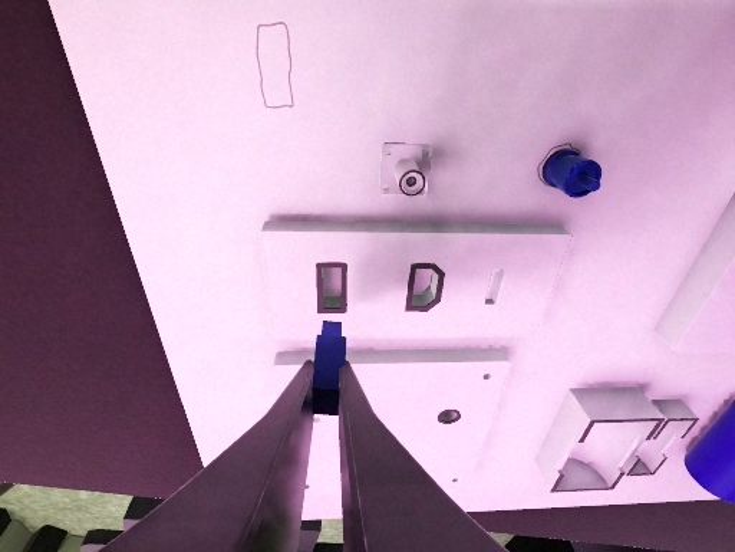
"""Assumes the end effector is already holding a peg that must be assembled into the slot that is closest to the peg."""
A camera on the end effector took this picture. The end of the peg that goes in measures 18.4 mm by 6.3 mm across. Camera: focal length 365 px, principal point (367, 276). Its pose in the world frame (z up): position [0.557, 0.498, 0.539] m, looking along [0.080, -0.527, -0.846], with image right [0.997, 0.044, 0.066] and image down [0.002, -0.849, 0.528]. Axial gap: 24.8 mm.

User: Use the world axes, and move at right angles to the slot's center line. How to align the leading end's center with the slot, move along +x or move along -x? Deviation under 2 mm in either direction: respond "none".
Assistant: none

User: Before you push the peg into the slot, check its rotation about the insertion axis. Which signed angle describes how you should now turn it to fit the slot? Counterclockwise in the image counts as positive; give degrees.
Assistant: +6°

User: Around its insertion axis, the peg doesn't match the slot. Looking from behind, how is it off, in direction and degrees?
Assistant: Clockwise by 6°

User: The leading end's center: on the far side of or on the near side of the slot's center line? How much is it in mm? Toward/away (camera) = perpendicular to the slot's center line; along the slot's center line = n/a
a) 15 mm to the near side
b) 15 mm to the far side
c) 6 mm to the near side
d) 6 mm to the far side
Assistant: d

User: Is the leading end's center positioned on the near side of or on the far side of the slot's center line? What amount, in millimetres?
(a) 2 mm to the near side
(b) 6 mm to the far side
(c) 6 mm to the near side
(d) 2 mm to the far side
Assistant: b

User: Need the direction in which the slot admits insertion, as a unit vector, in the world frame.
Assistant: [0.00, 0.00, -1.00]

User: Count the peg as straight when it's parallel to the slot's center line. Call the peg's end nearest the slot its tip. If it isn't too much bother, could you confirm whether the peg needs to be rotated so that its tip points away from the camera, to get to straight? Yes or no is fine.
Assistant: No

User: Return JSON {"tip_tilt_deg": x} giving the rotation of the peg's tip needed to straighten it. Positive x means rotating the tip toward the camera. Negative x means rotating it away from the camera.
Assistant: {"tip_tilt_deg": 5}

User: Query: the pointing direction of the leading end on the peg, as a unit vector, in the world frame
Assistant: [0.01, -0.09, -1.00]

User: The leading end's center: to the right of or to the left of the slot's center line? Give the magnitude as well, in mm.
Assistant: 0 mm
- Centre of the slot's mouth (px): (331, 288)
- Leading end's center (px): (329, 343)
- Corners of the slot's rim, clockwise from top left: (321, 267), (341, 267), (341, 308), (322, 308)
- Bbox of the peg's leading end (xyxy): [318, 320, 341, 365]
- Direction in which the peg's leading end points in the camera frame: [-0.06, -0.45, 0.89]
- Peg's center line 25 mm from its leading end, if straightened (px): (327, 403)
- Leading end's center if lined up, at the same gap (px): (330, 330)
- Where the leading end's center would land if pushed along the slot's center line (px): (330, 301)
